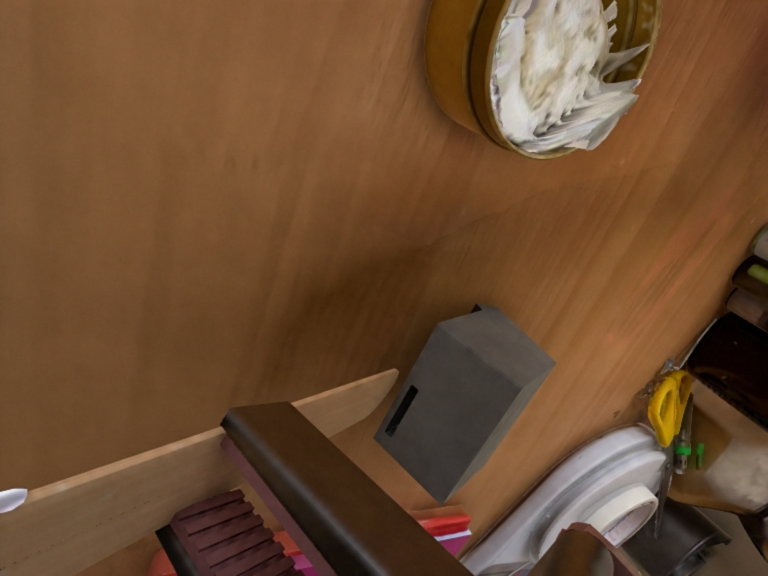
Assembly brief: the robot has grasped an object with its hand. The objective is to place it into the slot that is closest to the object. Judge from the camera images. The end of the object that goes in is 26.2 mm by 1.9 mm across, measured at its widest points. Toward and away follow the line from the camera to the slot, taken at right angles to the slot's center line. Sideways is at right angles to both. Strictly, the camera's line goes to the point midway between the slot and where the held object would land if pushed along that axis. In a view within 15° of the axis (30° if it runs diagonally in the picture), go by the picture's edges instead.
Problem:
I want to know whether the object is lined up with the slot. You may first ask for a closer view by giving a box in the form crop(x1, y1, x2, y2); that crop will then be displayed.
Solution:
crop(210, 290, 450, 530)
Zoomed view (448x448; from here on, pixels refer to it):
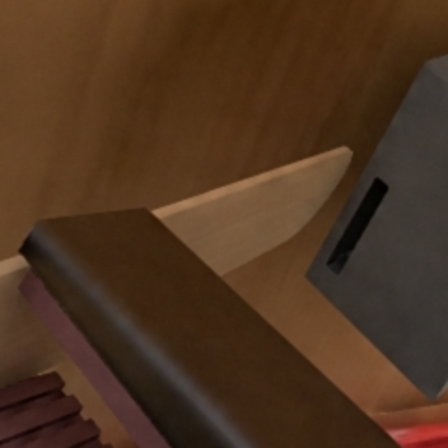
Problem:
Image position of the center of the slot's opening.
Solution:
(356, 227)
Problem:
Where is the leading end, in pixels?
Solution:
(331, 186)
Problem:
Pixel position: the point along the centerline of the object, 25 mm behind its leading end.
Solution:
(292, 204)
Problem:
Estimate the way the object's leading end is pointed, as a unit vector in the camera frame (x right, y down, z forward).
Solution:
[0.34, 0.05, 0.94]
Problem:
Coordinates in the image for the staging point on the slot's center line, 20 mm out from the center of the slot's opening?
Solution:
(306, 253)
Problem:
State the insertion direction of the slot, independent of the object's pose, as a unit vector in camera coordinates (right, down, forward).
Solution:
[0.57, -0.08, 0.82]
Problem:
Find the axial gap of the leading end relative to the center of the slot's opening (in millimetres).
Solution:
2
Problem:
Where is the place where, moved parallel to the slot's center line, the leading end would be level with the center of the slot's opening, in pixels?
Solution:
(336, 184)
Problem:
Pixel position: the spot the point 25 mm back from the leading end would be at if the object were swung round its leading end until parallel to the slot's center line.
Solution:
(265, 216)
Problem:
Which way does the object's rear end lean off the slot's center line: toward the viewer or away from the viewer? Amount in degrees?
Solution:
17° toward
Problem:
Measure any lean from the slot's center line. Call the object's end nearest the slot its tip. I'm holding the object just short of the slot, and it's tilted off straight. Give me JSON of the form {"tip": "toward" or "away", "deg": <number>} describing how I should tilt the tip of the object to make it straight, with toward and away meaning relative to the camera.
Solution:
{"tip": "toward", "deg": 17}
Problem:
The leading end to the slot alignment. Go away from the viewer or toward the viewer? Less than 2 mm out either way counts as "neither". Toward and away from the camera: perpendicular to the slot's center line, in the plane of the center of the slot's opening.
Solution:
neither
